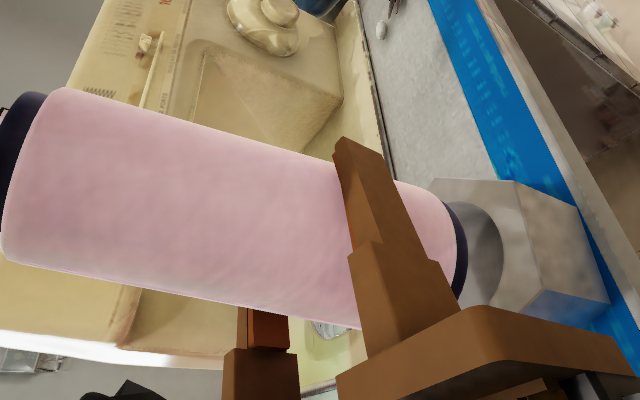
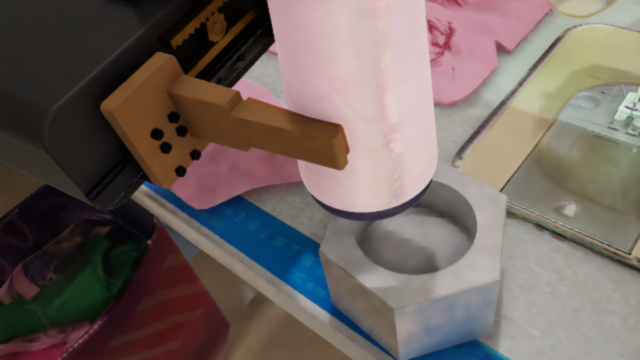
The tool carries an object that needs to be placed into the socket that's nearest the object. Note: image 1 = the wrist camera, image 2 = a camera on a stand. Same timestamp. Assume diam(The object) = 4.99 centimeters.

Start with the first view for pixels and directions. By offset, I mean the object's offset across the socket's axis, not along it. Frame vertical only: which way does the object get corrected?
Toward the top
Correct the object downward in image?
No
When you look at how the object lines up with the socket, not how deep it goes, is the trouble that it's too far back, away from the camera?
No
